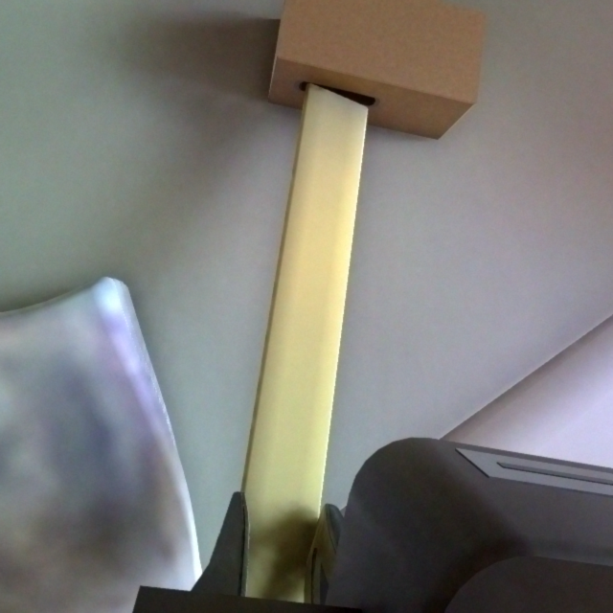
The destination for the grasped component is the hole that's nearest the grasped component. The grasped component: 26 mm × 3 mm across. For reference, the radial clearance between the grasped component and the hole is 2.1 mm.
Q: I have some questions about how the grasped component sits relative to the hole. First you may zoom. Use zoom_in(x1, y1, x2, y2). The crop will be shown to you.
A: zoom_in(150, 50, 450, 350)
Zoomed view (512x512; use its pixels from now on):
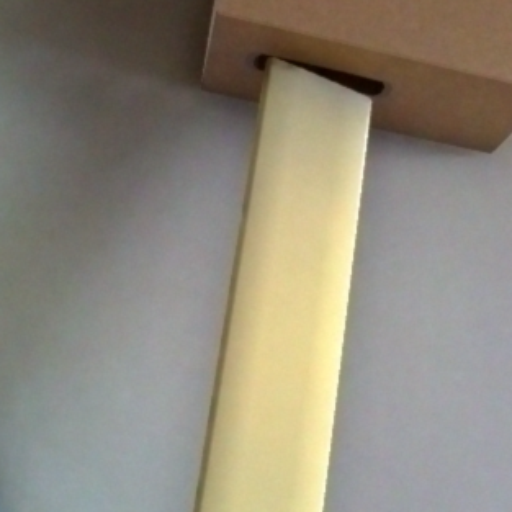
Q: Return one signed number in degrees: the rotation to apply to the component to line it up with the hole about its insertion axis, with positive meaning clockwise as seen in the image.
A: -12
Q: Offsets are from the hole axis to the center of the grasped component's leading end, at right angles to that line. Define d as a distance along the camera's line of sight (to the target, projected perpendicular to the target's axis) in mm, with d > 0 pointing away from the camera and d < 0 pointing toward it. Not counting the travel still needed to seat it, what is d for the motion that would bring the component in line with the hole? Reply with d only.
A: 1.6
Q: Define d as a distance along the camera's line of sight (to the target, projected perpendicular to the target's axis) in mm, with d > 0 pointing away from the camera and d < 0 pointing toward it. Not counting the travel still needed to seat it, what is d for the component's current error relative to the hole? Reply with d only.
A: -1.6
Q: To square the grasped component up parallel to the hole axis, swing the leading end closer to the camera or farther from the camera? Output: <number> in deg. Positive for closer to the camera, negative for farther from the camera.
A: 9
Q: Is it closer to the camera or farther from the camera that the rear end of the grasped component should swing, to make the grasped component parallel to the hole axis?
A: Farther
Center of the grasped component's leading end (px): x=320, y=81
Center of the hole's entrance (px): x=319, y=75
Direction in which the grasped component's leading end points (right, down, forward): [0.13, -0.95, 0.28]
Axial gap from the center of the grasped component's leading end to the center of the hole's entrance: 2.3 mm
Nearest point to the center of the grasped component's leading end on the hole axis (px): x=318, y=85
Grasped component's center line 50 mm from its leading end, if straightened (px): x=289, y=296
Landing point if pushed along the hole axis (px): x=321, y=71
